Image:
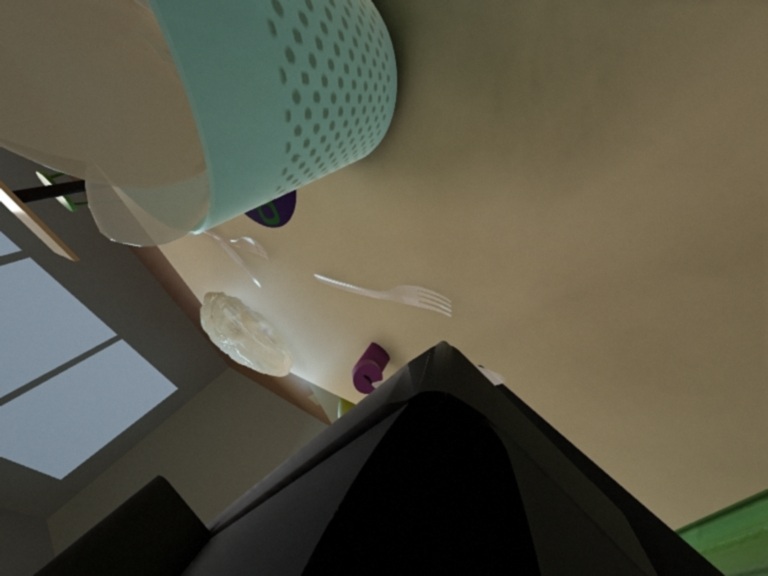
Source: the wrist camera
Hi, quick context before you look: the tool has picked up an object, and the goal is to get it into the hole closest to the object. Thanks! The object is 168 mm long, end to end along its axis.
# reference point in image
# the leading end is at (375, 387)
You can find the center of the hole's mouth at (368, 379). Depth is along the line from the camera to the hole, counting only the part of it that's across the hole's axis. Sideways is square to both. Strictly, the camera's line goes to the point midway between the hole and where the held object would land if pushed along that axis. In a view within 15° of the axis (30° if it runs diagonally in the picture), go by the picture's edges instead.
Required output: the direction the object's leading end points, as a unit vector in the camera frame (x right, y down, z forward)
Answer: [-0.24, 0.42, 0.87]

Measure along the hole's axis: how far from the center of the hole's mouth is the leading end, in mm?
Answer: Hard to tell at this size: roughly 1 to 27 mm. A closer look would help.

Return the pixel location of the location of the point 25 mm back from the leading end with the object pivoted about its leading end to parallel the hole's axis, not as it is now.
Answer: (380, 399)

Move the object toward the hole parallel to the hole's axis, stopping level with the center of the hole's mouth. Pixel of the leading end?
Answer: (371, 378)

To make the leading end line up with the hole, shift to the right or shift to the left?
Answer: left

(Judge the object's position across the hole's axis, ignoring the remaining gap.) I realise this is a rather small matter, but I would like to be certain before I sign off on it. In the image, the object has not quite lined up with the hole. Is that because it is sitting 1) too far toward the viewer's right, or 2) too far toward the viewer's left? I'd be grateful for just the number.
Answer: 1

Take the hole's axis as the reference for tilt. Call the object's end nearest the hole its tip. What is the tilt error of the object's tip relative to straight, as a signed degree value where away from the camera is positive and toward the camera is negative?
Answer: +21°

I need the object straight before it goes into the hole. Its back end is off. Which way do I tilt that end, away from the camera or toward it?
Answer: Away from the camera.

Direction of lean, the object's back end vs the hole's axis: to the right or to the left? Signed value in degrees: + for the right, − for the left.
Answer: 11

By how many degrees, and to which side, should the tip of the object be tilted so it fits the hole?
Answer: 11° to the right
